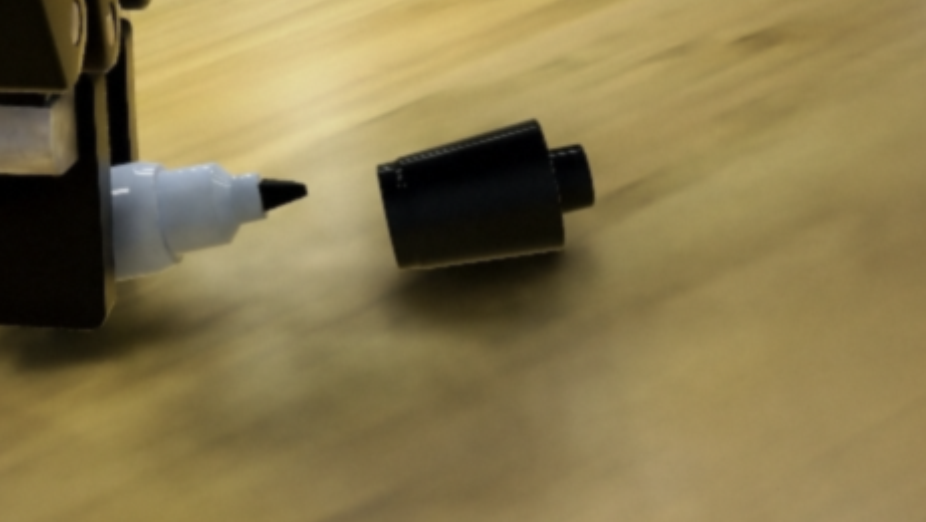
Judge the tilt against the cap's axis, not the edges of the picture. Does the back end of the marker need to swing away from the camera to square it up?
No
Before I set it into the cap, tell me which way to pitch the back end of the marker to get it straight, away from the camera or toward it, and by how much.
Toward the camera by 5°
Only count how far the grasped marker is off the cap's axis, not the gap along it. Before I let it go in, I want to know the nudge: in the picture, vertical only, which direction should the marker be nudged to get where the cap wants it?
Down
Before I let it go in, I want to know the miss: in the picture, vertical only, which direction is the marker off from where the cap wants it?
Up
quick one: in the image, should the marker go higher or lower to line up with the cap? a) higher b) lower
b
